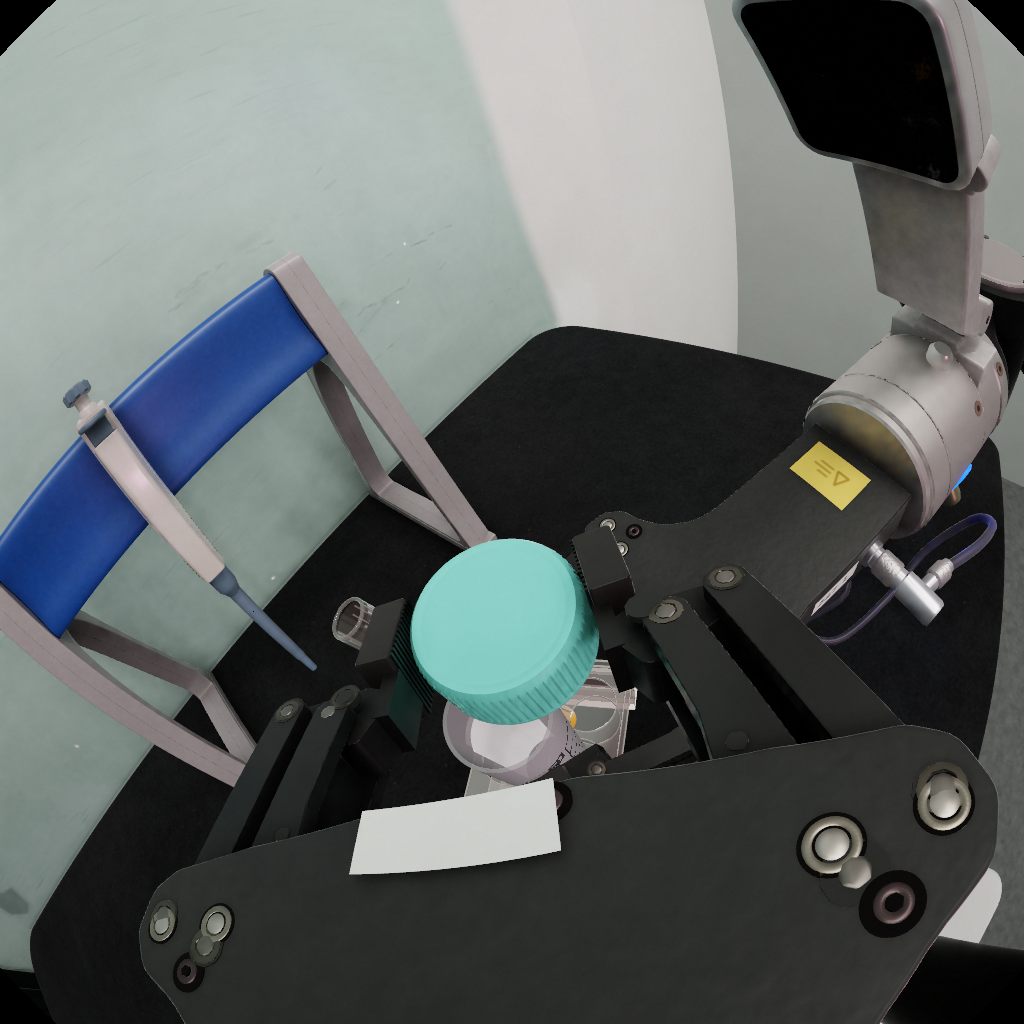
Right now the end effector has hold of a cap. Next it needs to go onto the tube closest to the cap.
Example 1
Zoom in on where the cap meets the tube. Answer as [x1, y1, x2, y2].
[310, 520, 670, 880]
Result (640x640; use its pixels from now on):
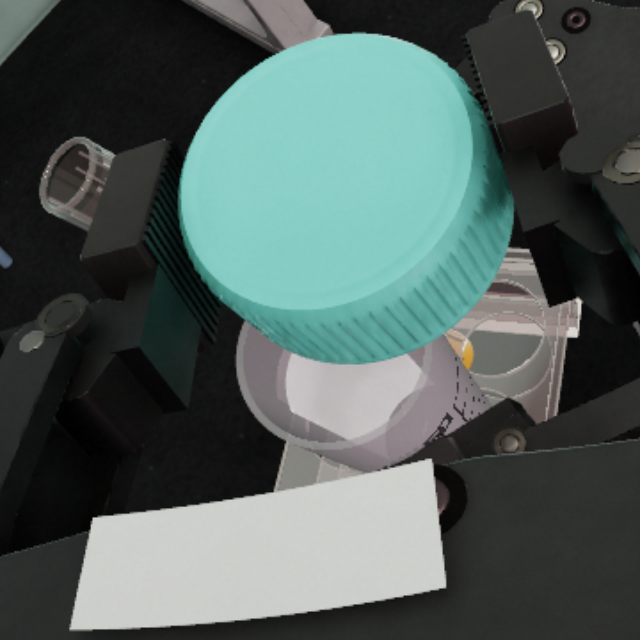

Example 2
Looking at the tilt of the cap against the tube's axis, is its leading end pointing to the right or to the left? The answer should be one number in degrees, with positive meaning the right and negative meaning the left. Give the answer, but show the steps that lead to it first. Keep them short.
Leading end at (362, 217)
10 mm back along its center line: (331, 178)
If it were straight, that would be at (336, 178)
The difference has a component of 4.8 px to the left
At about 9.49 px/mm, that's 4.8 / 9.49 = 0.5 mm
Its rear end leans asin(0.5 / 10) = 3° that way, so its leading end points to the right
=> 3

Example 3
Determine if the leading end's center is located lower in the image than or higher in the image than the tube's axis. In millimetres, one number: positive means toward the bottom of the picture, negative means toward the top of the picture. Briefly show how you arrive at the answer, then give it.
Leading end at (362, 217), tube at (330, 350)
Gap along the axis ≈ 24.9 mm
Pushed straight on, it lands at (409, 288)
Its miss has a component of 55.2 px toward the top of the picture
Scale that way ≈ 6.84 px/mm
Offset = 55.2 / 6.84 = 8.1 mm
=> -8.1

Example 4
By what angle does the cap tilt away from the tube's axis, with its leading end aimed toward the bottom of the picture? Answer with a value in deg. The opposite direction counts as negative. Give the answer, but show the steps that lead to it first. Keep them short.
Leading end at (362, 217)
10 mm back along its center line: (331, 178)
If it were straight, that would be at (336, 178)
The difference has a component of 0.4 px toward the top of the picture
At about 8.68 px/mm, that's 0.4 / 8.68 = 0.0 mm
Its rear end leans asin(0.0 / 10) = 0° that way
=> 0

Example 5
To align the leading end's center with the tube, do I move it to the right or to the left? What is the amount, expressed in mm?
Left, 11.1 mm

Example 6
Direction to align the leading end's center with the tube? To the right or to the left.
Left
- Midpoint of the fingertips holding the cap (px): (332, 117)
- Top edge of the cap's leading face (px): (362, 90)
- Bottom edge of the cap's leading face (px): (362, 365)
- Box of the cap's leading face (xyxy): [223, 88, 513, 364]
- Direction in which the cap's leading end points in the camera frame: [0.31, 0.62, 0.72]
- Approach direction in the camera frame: [0.26, 0.62, 0.74]
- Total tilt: 3°
